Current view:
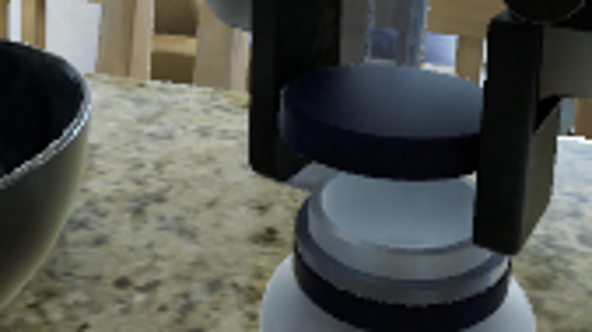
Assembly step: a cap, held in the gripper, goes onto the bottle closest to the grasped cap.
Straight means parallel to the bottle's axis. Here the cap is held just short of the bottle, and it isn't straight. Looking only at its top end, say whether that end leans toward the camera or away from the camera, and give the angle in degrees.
Away from the camera, 2°

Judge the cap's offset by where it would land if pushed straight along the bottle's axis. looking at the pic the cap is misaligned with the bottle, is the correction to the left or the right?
to the right

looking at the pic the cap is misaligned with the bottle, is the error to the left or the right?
to the left
